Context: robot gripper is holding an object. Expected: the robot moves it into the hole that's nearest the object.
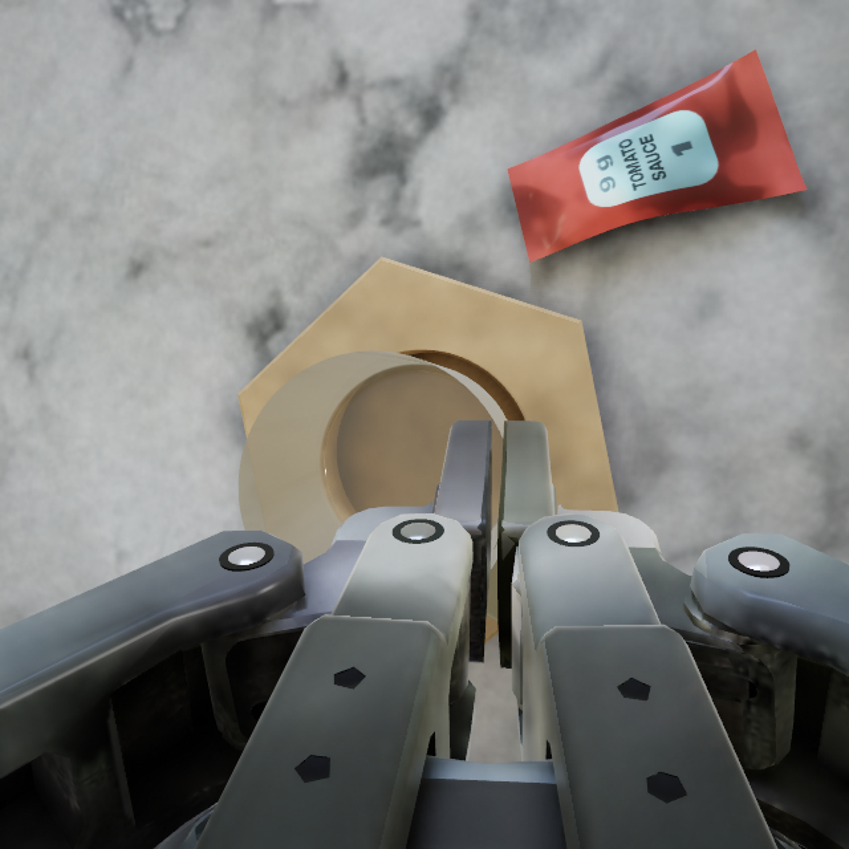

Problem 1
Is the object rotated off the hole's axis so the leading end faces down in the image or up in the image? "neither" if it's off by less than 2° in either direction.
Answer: neither
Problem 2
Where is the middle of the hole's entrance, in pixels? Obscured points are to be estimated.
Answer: (421, 460)
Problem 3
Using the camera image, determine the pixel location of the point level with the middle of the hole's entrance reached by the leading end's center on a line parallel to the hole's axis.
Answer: (421, 460)
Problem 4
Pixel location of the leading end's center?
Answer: (418, 462)
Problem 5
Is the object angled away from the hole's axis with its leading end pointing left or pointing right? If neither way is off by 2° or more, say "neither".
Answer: Left
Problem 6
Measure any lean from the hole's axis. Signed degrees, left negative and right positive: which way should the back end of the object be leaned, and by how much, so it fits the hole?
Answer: -2.6°
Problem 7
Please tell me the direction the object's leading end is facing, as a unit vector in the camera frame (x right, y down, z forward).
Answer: [0.15, -0.05, 0.99]
